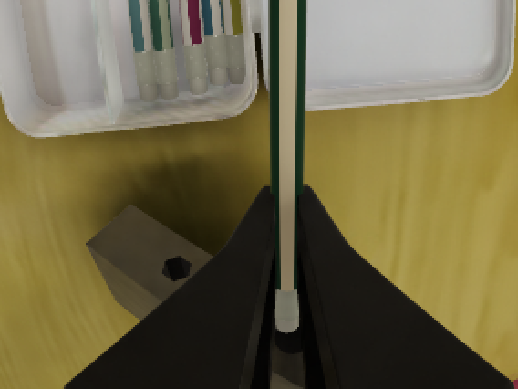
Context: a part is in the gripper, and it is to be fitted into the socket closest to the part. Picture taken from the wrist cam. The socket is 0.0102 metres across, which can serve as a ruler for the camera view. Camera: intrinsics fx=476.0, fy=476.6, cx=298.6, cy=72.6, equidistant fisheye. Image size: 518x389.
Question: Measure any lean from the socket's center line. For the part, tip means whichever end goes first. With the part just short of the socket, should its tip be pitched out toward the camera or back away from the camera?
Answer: Back away from the camera
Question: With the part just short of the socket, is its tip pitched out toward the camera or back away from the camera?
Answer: Out toward the camera
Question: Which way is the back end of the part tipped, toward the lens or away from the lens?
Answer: Away from the lens
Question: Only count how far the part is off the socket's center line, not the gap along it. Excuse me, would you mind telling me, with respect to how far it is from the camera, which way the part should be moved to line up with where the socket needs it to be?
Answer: Nearer the camera
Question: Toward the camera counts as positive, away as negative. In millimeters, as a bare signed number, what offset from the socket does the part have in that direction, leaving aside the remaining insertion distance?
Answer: -2.7
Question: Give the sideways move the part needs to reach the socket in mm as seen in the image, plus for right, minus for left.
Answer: +1.5 mm
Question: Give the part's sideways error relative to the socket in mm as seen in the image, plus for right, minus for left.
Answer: -1.5 mm
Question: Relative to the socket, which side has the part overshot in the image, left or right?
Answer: Left
